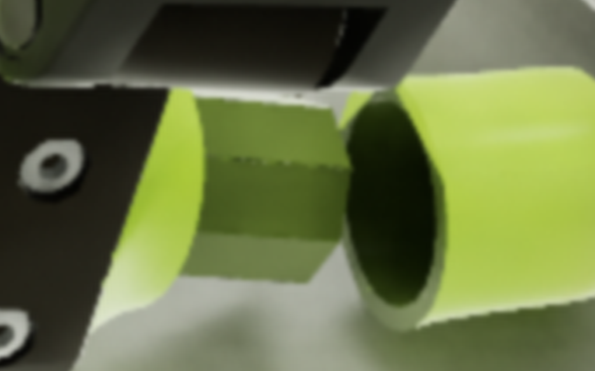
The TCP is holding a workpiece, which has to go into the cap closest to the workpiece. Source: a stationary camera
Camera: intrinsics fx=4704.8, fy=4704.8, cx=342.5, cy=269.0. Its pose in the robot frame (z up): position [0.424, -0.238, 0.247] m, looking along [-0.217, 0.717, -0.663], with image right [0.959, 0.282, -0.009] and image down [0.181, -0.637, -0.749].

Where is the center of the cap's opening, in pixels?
(389, 202)
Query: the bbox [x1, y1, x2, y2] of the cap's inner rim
[344, 97, 436, 307]
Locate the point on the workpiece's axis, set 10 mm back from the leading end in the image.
(188, 181)
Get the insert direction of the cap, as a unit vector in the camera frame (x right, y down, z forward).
[0.90, -0.10, 0.42]
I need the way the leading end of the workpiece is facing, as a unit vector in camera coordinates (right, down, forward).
[0.86, 0.06, 0.51]
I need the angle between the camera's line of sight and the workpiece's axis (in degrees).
60 degrees
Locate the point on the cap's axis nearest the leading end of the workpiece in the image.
(338, 207)
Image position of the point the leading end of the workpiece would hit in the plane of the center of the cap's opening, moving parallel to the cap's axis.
(352, 185)
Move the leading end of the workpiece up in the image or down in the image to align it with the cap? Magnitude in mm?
Down, 2 mm
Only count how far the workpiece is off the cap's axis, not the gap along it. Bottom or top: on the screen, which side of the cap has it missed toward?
top
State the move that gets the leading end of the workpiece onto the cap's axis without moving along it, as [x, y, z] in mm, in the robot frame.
[4.2, -4.2, 2.7]
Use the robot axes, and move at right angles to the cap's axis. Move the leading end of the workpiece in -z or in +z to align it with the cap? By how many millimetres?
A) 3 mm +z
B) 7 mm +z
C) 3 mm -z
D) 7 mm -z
A
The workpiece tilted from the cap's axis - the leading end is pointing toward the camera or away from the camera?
Away
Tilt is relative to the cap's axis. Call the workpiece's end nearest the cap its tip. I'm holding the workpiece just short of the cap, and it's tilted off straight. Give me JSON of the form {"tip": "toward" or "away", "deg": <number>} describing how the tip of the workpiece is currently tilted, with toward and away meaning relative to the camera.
{"tip": "away", "deg": 7}
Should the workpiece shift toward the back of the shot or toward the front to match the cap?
Toward the front
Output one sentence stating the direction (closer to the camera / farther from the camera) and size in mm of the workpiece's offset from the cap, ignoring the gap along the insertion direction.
The workpiece is 6 mm farther from the camera.
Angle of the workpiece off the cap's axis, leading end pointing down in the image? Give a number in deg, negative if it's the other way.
9
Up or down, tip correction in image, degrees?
Up 9°
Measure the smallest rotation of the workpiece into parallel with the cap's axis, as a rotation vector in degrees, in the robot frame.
[7, -9, 1]
